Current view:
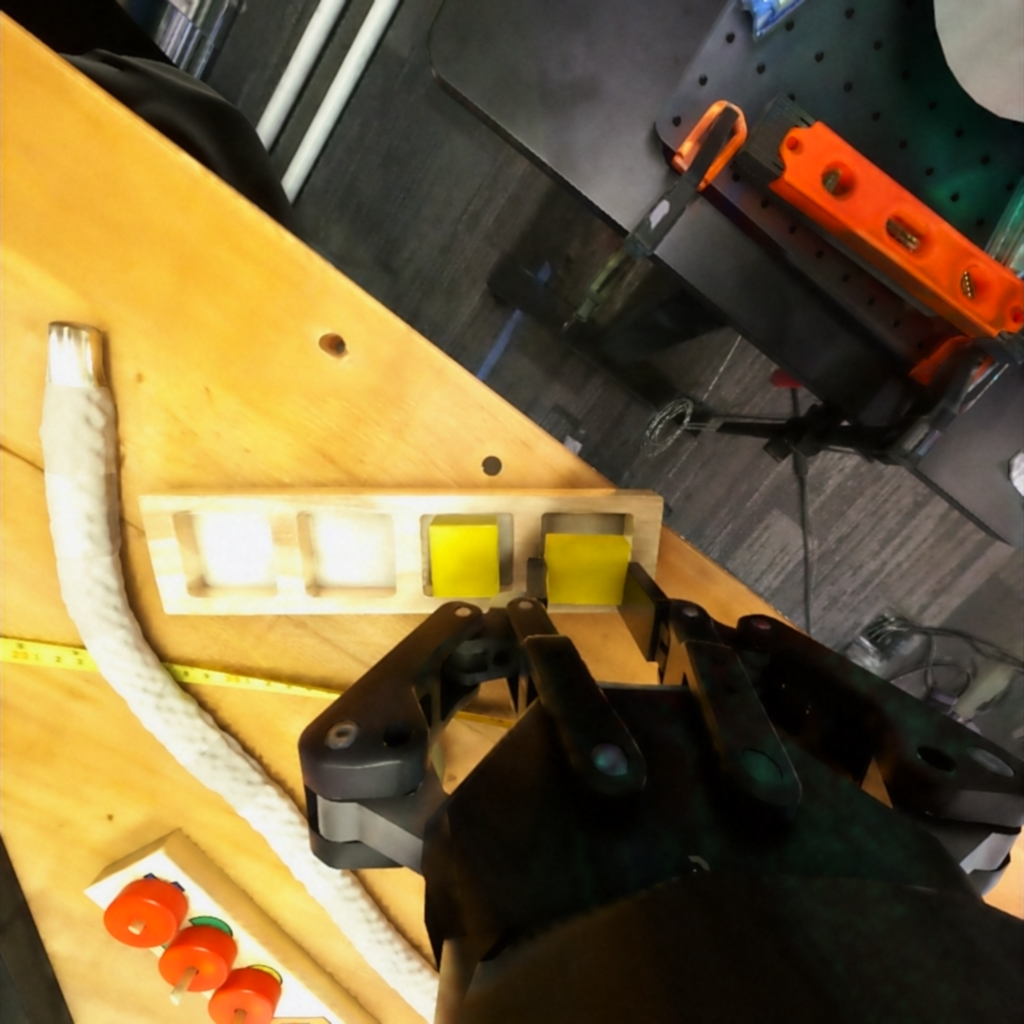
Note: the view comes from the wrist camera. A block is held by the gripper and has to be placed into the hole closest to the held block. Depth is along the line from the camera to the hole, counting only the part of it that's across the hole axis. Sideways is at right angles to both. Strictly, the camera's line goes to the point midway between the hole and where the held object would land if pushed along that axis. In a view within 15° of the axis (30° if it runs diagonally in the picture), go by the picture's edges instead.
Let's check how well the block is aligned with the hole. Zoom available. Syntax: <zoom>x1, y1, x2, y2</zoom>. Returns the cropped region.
<zoom>480, 450, 700, 670</zoom>
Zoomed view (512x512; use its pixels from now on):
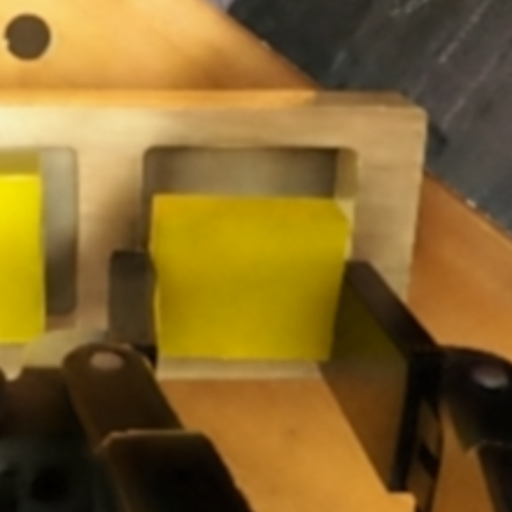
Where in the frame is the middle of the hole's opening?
(244, 246)
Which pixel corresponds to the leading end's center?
(236, 263)
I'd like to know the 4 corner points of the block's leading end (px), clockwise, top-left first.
(150, 193), (335, 198), (319, 331), (143, 326)
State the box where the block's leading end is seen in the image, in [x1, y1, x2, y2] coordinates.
[143, 193, 335, 331]
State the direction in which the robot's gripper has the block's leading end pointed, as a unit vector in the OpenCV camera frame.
[0.01, -0.31, 0.95]
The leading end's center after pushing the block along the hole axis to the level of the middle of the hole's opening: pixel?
(230, 252)
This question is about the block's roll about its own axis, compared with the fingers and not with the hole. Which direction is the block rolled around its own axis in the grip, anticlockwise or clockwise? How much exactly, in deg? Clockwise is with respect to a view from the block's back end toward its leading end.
Anticlockwise, 1 deg
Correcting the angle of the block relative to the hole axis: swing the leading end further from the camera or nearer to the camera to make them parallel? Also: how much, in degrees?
Further, 2 deg
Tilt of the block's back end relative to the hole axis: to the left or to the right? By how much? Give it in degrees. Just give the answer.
Left, 3 deg
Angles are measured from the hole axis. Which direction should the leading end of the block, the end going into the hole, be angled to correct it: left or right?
left
